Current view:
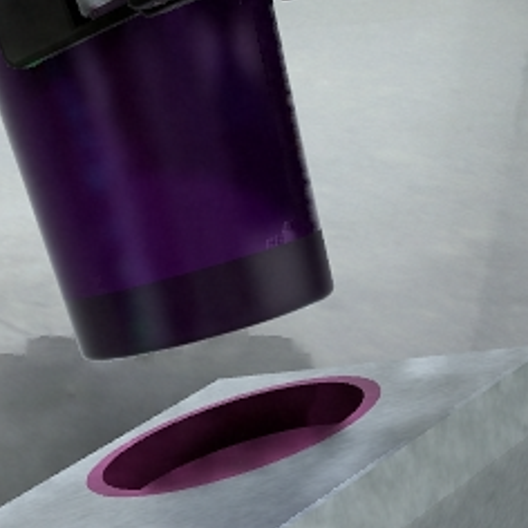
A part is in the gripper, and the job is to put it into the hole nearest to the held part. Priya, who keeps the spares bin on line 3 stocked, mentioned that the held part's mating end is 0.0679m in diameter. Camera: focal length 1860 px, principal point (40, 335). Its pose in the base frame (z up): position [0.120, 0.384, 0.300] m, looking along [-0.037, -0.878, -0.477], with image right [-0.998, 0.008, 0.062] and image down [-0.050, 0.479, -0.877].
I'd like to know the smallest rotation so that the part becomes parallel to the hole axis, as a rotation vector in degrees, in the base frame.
[-5, 3, 3]
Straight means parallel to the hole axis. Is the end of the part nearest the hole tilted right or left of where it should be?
left
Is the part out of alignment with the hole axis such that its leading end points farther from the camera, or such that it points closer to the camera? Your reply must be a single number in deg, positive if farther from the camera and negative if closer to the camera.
-6
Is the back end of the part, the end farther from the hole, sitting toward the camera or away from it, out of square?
Away from it
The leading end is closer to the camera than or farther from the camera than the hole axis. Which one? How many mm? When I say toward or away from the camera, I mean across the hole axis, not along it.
Can't tell exactly from this view: somewhere between 2 mm closer and 9 mm farther. I'd look again from closer, or from another side.
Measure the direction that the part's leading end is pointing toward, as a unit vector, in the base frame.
[-0.32, 0.40, -0.86]
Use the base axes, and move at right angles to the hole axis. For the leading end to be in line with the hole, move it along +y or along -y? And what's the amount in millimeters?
Unclear from this view: somewhere between 8 mm -y and 3 mm +y. A closer look or another angle would help.
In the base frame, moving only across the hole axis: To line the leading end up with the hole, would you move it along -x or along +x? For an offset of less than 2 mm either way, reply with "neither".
+x
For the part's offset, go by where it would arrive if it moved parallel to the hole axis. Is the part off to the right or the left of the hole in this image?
The right
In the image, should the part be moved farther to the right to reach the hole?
No
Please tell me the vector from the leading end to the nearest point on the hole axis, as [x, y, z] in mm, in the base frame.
[3.0, 1.0, -0.9]
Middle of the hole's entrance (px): (231, 433)
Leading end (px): (208, 327)
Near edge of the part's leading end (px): (213, 338)
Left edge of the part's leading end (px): (84, 361)
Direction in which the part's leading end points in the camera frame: [0.27, 0.96, 0.07]
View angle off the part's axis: 85°
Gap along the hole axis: 28 mm
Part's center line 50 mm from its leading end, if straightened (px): (146, 143)
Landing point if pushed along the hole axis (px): (243, 429)
